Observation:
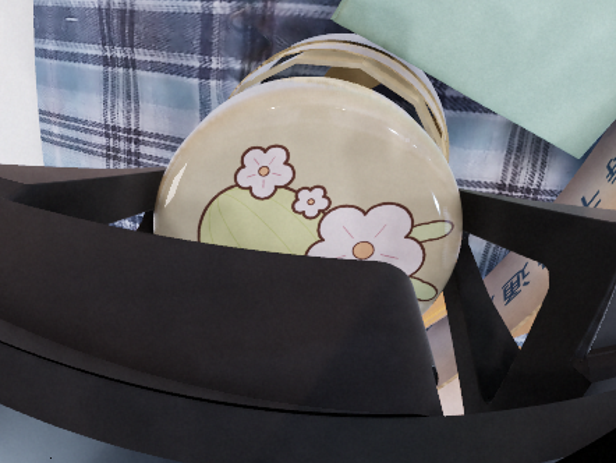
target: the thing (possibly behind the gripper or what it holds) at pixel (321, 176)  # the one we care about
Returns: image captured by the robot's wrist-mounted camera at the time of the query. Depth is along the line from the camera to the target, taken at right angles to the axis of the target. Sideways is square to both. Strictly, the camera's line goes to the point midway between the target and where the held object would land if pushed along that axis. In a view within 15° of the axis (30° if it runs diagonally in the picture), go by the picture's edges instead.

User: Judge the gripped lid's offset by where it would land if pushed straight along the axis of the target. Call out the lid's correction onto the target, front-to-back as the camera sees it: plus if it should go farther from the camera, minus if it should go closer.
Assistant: -6 mm

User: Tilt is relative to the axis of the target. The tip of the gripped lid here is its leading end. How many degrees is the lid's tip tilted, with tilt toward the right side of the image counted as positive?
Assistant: -11°

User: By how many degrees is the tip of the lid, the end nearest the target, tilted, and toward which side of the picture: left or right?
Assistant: 11° to the left

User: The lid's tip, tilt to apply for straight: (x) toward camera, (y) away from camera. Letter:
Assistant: x

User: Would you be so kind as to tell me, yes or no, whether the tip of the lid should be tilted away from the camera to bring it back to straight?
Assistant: No
